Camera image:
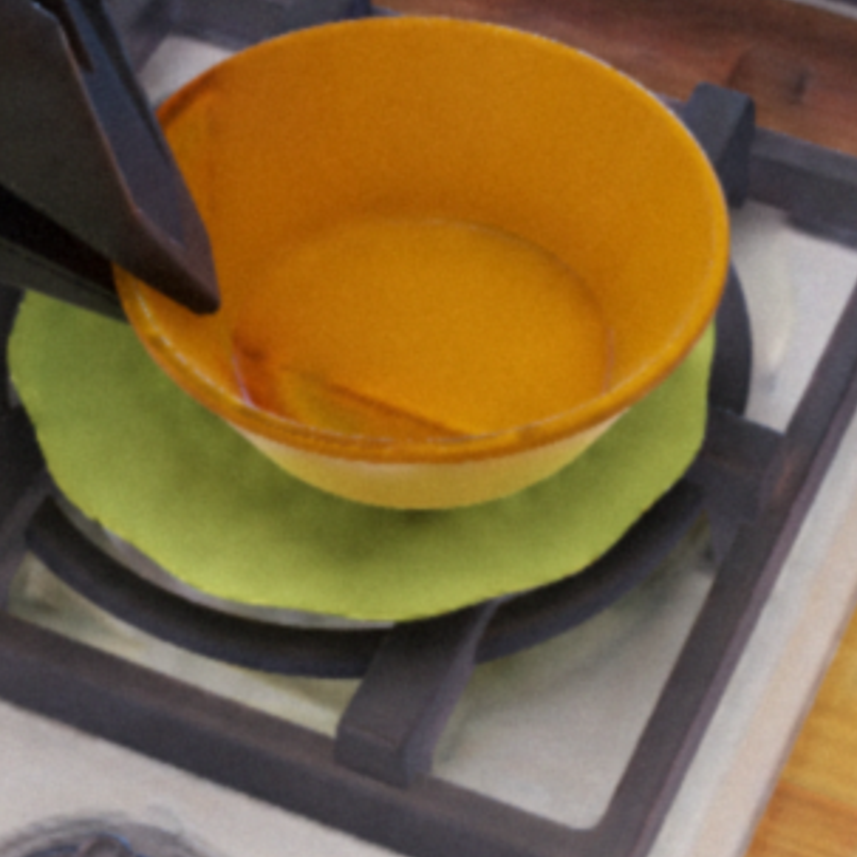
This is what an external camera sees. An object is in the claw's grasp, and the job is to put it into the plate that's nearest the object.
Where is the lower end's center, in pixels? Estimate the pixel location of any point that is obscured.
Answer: (421, 364)
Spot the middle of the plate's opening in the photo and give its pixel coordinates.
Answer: (380, 321)
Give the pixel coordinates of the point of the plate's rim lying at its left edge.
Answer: (92, 323)
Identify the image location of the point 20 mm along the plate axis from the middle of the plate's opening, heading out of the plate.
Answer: (378, 225)
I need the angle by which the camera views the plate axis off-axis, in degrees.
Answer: 41°
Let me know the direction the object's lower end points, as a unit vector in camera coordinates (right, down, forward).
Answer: [0.02, 0.68, 0.73]
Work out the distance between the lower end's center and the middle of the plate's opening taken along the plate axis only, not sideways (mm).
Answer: 11.0 mm
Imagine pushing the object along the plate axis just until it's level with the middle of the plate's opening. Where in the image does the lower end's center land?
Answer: (420, 416)
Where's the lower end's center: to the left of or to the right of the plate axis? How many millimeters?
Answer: Right, 5.6 mm
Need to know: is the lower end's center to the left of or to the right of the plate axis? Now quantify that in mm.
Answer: Right, 5.6 mm
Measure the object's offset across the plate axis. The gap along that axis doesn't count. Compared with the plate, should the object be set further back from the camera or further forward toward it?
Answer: Further back
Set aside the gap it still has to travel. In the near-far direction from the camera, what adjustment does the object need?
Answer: Move it farther from the camera.
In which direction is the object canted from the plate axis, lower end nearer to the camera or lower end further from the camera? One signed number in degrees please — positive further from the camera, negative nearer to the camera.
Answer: -4
